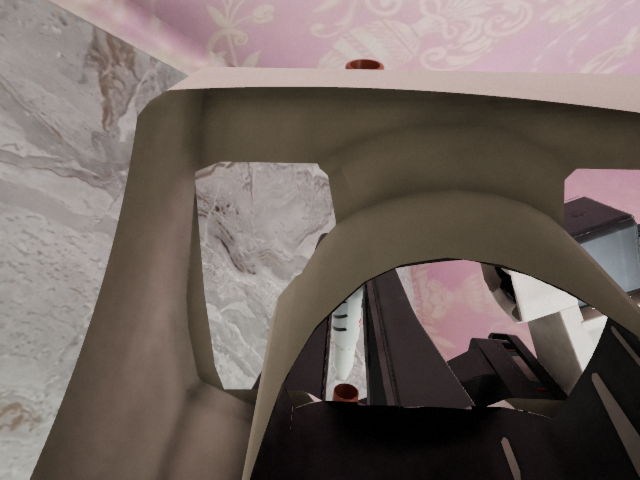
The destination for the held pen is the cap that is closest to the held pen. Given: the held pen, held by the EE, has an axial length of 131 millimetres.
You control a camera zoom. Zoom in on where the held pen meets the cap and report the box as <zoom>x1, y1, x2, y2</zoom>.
<zoom>270, 280, 390, 400</zoom>
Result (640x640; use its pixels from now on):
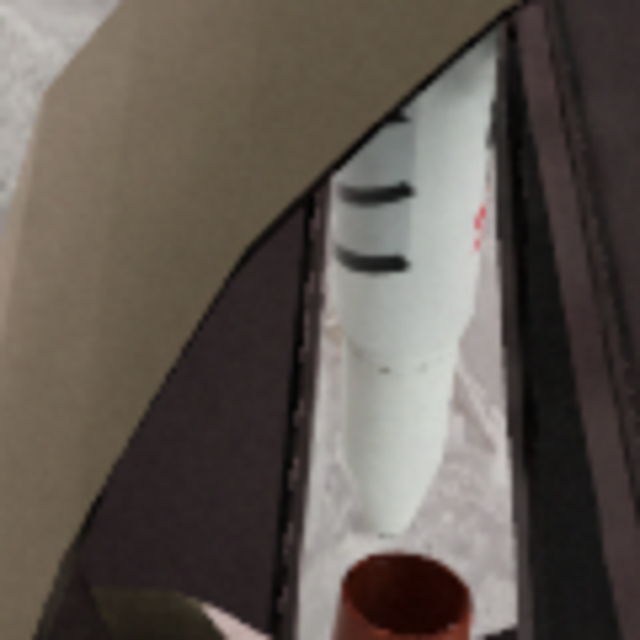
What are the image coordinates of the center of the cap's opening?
(406, 594)
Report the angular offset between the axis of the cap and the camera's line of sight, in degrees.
51
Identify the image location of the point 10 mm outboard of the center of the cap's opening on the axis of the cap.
(420, 490)
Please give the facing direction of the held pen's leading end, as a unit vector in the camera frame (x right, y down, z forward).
[0.00, 0.74, 0.67]
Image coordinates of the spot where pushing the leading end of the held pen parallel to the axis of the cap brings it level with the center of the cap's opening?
(379, 582)
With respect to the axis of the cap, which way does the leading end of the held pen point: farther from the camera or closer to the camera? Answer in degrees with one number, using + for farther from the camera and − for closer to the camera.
23
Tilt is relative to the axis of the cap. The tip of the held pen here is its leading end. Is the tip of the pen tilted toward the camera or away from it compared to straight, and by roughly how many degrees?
Away from the camera, 23°
